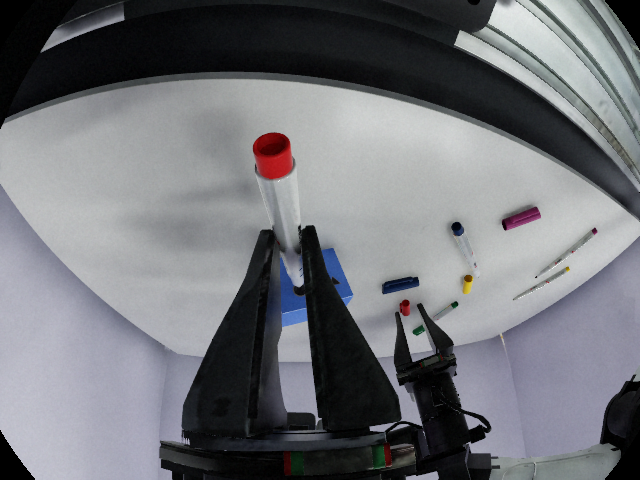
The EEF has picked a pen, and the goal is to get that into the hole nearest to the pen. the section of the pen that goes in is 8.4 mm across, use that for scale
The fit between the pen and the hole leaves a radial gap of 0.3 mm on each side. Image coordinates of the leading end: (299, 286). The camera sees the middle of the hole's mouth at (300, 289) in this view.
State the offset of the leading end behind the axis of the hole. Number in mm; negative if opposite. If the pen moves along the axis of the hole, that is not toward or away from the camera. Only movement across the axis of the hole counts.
1.3

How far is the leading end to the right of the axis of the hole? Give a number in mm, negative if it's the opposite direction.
-1.1

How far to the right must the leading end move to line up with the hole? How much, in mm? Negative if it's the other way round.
1.1

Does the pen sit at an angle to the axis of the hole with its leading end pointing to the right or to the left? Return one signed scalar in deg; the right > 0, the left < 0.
6

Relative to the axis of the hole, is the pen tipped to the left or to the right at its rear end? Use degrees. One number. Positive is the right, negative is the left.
-6

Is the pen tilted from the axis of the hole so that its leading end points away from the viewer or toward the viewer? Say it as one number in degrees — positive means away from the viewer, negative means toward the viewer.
14

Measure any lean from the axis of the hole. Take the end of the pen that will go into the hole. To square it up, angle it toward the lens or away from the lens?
Toward the lens

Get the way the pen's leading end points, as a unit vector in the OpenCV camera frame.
[-0.02, 0.41, 0.91]

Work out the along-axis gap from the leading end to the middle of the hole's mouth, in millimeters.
2.6 mm

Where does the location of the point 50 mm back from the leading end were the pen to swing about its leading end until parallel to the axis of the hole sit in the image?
(309, 246)

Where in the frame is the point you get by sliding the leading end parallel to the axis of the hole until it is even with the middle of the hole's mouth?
(298, 287)
